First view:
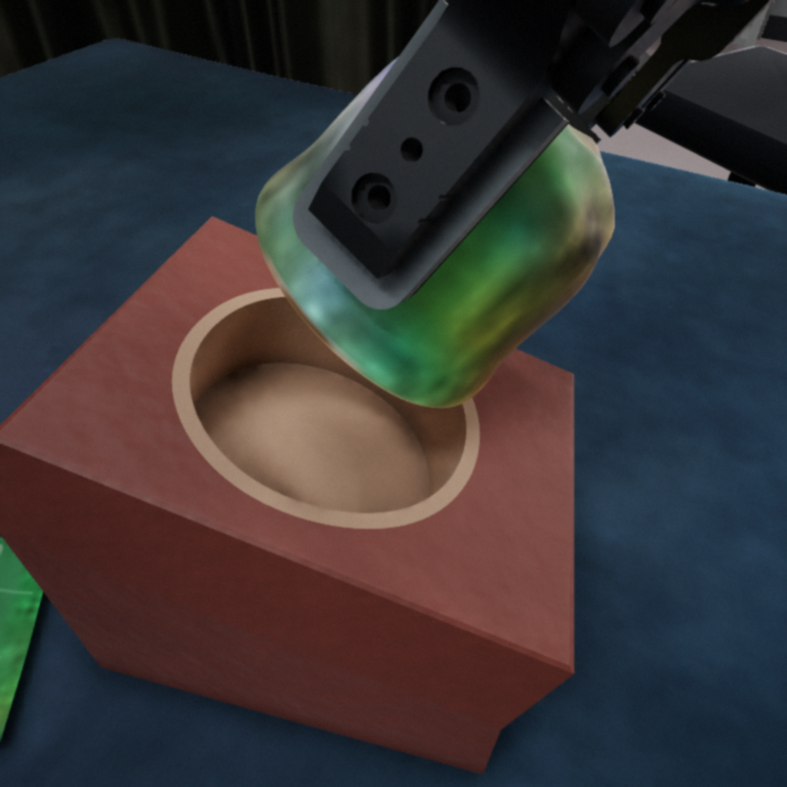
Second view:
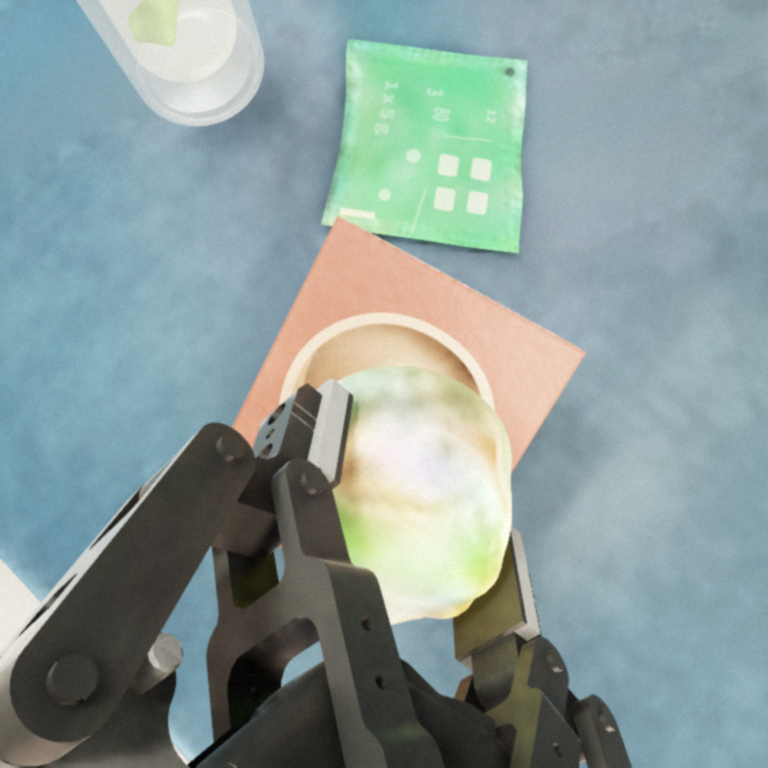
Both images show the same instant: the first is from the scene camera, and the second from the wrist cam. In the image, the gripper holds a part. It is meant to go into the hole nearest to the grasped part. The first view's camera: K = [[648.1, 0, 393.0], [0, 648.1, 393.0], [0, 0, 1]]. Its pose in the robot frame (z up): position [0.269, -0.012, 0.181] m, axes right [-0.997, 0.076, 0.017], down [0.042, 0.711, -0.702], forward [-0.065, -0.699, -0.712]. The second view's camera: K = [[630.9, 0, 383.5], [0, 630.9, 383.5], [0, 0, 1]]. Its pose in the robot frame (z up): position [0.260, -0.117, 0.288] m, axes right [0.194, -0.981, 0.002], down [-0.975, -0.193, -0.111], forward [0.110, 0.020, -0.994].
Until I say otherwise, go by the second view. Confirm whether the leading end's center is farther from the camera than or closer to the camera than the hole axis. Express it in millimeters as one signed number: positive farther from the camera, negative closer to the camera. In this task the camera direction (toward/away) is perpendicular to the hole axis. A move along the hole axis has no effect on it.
1
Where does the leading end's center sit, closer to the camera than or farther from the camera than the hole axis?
farther
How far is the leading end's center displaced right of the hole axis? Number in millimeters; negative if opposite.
7
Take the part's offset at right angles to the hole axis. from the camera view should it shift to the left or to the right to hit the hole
to the left
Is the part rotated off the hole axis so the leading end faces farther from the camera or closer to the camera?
closer
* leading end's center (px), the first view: [369, 295]
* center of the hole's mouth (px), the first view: [337, 390]
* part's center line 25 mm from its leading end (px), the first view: [454, 212]
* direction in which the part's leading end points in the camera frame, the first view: [-0.67, 0.58, 0.46]
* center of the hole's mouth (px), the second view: [385, 419]
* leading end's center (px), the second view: [404, 445]
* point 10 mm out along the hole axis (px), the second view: [383, 427]
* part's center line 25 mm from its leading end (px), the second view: [397, 506]
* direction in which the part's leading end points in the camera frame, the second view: [0.09, -0.57, 0.82]
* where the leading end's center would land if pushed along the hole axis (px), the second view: [406, 425]
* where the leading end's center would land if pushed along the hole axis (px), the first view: [340, 369]
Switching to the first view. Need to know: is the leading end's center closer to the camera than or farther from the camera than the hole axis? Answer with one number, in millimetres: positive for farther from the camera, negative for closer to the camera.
7
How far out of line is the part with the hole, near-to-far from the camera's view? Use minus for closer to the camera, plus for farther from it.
+7 mm
